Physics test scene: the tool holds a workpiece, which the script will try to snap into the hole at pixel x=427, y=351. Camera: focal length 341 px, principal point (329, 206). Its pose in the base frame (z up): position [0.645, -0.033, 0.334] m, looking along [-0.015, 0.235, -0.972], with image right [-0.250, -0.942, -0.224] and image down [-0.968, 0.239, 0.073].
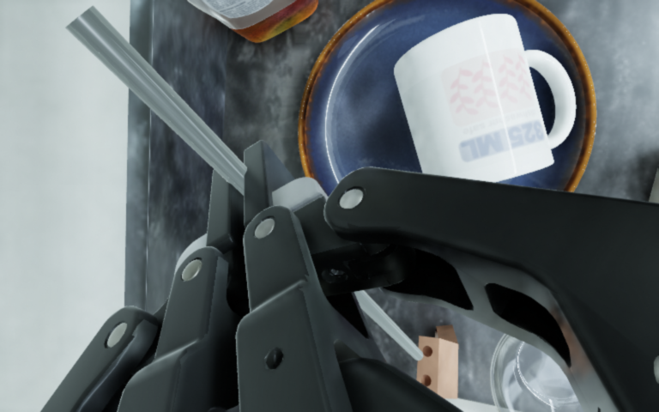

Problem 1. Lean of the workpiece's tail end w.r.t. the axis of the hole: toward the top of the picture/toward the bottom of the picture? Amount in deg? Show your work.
Leading end at (418, 355)
50 mm back along its center line: (391, 328)
If it were straight, that would be at (376, 346)
The difference has a component of 20.4 px toward the top of the picture
At about 1.98 px/mm, that's 20.4 / 1.98 = 10.3 mm
Its tail end leans asin(10.3 / 50) = 12° that way, so its leading end points toward the bottom of the picture
So: Up, 12°
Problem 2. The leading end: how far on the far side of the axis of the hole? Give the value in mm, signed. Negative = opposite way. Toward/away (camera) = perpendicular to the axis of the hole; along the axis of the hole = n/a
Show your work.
Leading end at (418, 355), hole at (427, 351)
Gap along the axis ≈ 27.2 mm
Pushed straight in, it lands at (435, 358)
Its miss has a component of 8.8 px to the near side
Scale that way ≈ 1.4 px/mm
Offset = 8.8 / 1.4 = 6.3 mm
So: -6.3
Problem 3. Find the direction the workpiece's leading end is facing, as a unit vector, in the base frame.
[-0.68, -0.13, -0.72]
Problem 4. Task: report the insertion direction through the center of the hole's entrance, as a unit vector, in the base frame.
[-0.54, -0.33, -0.77]
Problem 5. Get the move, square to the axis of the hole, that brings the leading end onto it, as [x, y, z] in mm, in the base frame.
[3.7, 4.3, -4.5]
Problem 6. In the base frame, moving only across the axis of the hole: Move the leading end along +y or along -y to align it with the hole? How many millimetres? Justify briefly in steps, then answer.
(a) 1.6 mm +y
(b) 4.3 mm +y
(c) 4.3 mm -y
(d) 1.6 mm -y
Move toward the bottom of the picture ≈ -3.6 mm, along [-0.83, 0.34, 0.44]
Move to the far side ≈ 6.3 mm, along [0.11, 0.88, -0.46]
y: -3.6 × 0.34 + 6.3 × 0.88 = 4.3 mm
So: b
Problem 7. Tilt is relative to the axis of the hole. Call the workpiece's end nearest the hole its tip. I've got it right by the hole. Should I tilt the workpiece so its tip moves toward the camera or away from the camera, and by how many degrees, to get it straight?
Tip toward the camera, 8°
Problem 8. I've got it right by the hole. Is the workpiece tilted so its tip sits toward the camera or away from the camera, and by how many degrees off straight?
Tip away from the camera, 8°
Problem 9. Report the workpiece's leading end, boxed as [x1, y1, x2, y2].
[412, 349, 423, 360]
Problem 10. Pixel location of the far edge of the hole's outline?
(422, 350)
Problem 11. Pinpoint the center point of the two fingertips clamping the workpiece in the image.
(258, 176)
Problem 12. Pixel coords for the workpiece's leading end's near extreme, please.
(423, 356)
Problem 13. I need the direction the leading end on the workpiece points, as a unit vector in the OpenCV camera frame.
[0.46, 0.58, 0.68]
